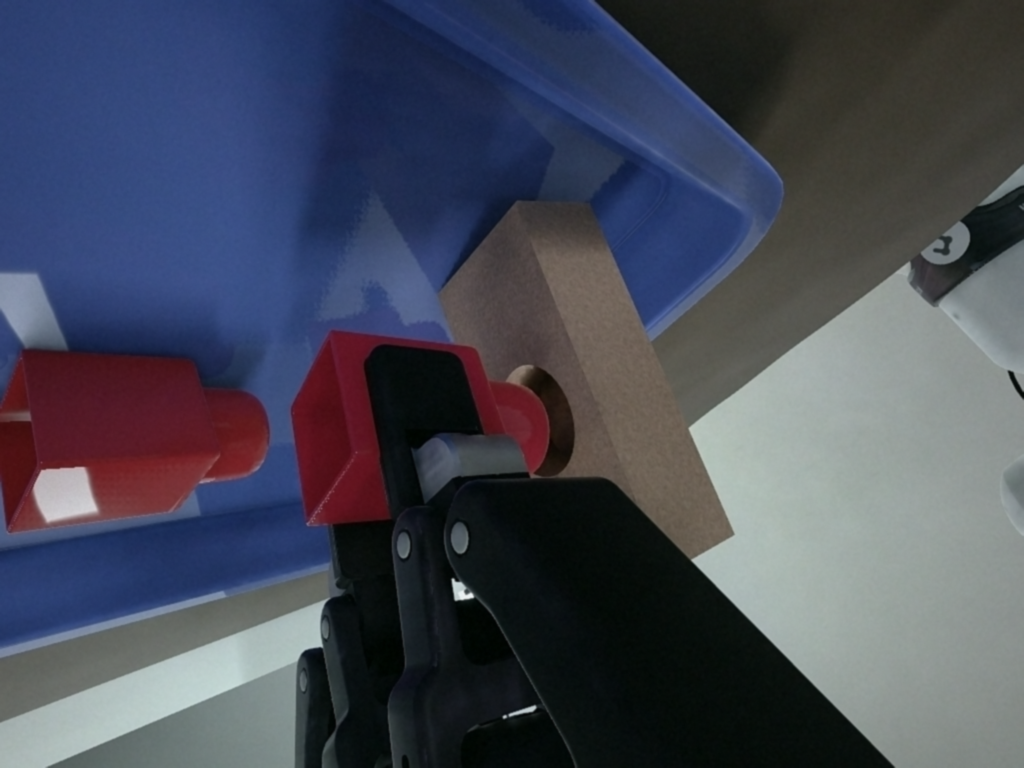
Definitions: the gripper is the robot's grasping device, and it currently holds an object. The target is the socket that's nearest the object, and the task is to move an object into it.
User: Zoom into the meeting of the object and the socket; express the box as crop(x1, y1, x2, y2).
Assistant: crop(300, 270, 700, 670)
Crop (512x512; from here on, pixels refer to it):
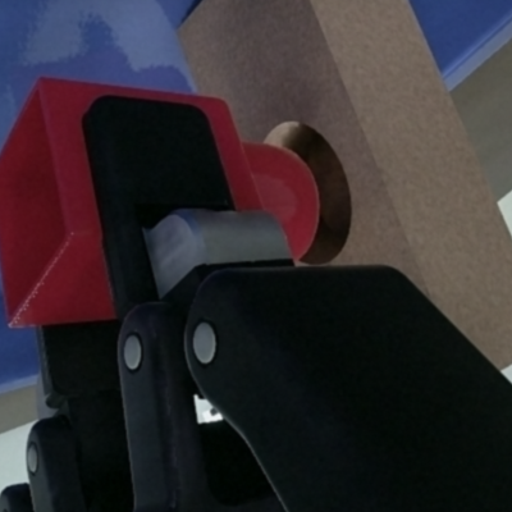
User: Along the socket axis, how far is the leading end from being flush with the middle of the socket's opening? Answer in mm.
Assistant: 4 mm
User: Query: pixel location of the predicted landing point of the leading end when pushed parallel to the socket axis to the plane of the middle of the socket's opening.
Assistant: (303, 204)
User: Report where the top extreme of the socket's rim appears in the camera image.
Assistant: (281, 123)
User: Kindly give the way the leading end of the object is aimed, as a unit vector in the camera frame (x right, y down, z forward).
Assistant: [0.80, 0.06, 0.60]
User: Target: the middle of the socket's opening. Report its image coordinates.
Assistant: (300, 193)
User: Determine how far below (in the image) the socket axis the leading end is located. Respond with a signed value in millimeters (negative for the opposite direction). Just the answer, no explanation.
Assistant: 2
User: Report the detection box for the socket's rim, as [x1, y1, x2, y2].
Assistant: [256, 121, 351, 265]
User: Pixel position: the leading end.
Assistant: (288, 208)
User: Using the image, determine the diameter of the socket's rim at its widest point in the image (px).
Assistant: 146 px
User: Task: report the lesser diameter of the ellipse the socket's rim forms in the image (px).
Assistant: 90 px
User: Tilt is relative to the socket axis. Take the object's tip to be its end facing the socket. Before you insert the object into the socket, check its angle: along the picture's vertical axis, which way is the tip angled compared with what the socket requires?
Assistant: Down
